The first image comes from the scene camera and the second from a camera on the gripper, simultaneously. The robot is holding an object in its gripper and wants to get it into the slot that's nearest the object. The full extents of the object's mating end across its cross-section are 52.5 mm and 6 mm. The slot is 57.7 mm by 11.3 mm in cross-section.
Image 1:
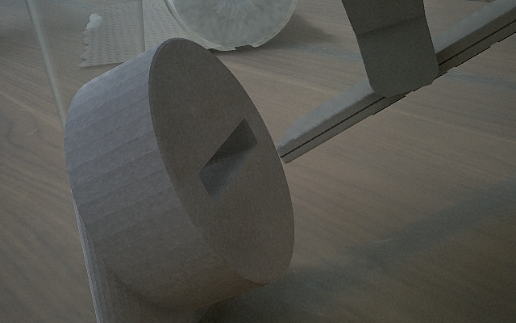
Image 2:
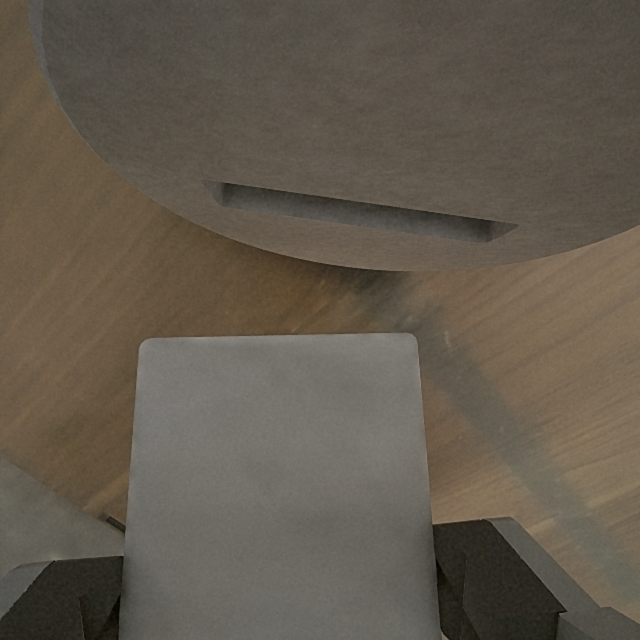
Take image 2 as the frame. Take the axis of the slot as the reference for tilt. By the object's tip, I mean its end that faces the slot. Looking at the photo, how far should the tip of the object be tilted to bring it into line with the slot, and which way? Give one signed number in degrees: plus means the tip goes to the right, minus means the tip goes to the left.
8°
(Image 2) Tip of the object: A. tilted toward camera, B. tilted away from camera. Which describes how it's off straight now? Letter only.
B
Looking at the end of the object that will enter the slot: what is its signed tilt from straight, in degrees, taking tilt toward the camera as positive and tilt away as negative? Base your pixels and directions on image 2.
-5°
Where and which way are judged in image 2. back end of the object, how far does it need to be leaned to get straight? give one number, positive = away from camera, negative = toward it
+5°
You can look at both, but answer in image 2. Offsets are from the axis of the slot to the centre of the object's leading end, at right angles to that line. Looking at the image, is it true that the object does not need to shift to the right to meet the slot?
No
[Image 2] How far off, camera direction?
1 mm too far from the camera.
